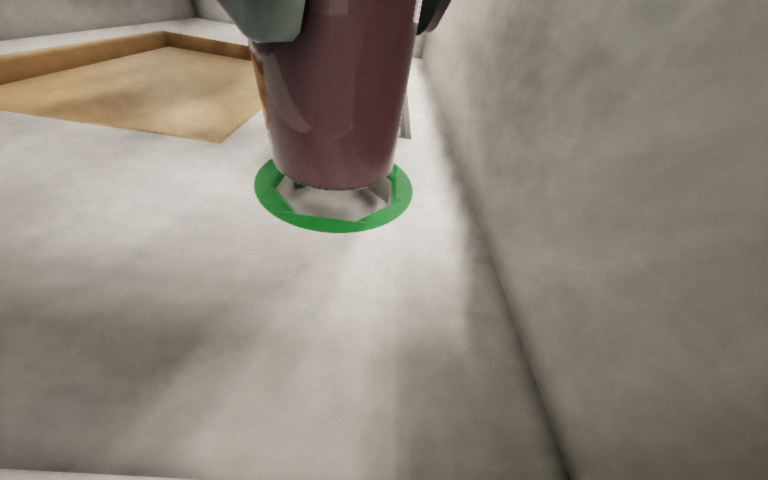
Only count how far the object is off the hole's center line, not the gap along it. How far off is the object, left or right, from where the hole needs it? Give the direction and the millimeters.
0.7 mm left
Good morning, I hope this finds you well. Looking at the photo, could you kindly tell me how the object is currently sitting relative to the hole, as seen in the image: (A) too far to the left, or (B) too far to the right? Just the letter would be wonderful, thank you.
A
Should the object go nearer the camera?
No
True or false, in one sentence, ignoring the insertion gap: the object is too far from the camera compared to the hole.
False, it is not too far from the camera.
